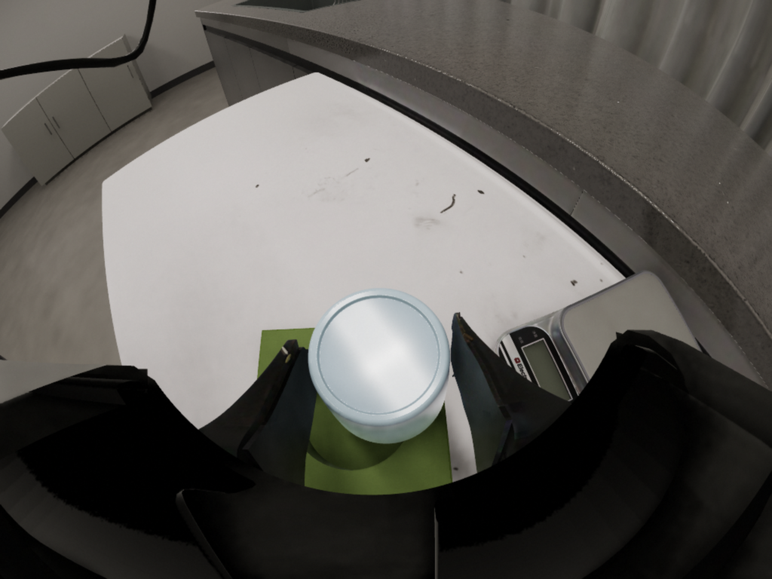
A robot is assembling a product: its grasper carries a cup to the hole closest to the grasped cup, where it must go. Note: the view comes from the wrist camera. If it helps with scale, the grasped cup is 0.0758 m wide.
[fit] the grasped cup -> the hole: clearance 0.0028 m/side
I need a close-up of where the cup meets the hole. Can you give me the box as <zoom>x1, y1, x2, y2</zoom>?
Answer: <zoom>250, 250, 560, 560</zoom>
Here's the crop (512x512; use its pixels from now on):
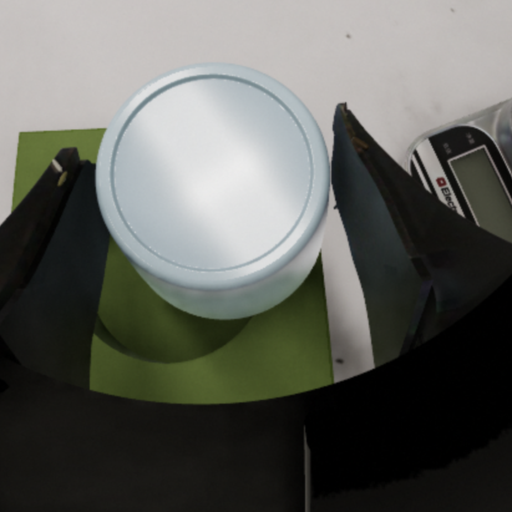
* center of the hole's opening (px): [164, 259]
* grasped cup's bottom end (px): [224, 218]
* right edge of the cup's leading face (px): [325, 215]
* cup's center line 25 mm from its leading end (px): [221, 207]
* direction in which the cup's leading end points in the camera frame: [0.04, 0.41, 0.91]
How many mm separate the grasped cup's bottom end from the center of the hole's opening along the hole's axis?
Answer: Hard to tell from nearly end-on: about 9 to 31 mm. A look from the side would settle it.
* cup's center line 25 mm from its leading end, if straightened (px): [221, 198]
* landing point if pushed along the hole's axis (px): [225, 226]
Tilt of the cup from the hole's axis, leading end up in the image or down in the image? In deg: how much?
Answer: 7.0° up
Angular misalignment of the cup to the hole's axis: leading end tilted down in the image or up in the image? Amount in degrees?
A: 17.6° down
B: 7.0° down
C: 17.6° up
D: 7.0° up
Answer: D
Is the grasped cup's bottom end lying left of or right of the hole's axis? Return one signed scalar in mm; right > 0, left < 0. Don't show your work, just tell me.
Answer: 23.6
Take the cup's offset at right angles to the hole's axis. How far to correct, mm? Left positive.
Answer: 23.6 mm
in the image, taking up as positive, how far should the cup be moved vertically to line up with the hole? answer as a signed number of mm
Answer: -13.7 mm
